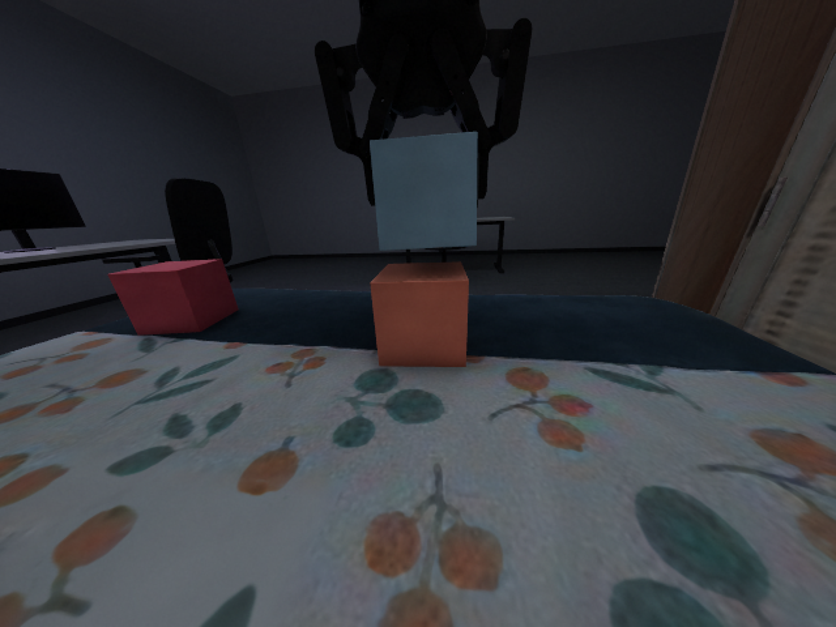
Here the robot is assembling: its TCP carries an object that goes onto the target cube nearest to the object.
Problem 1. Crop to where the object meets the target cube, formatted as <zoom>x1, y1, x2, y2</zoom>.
<zoom>310, 120, 520, 330</zoom>
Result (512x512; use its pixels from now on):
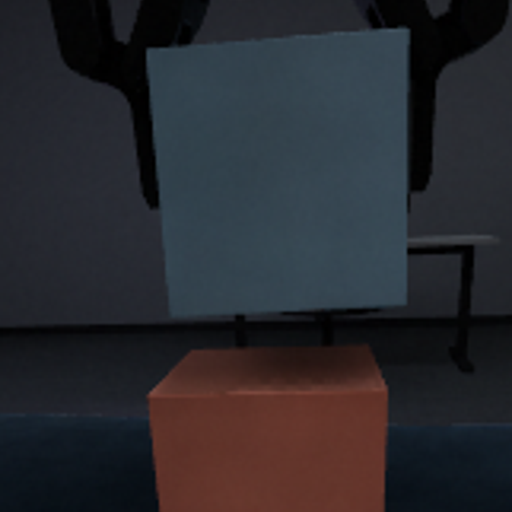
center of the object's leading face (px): [289, 311]
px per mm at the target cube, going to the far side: 0.6
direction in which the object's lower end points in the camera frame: [0.05, 0.97, 0.25]

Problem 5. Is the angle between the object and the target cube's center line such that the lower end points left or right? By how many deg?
0°

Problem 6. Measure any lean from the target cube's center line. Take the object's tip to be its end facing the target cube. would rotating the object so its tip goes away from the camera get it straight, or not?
yes

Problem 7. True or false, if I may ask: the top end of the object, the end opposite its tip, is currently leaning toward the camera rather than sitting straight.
False
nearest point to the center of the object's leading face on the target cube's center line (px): [271, 317]
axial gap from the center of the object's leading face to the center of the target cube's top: 0.016 m
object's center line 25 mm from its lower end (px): [286, 234]
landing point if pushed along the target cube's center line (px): [290, 358]

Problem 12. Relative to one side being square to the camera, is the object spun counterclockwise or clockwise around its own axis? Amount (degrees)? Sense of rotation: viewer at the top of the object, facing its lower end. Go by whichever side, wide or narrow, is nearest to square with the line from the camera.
1° clockwise

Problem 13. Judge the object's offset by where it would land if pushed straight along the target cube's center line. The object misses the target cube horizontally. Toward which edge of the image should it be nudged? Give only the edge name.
left

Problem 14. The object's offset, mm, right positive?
6 mm

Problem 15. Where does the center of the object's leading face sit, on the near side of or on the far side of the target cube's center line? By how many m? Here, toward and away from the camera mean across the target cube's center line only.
Can't tell exactly from this view: somewhere between 0.002 m to the near side and 0.019 m to the far side. A closer look or another angle would help.
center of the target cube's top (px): [272, 366]
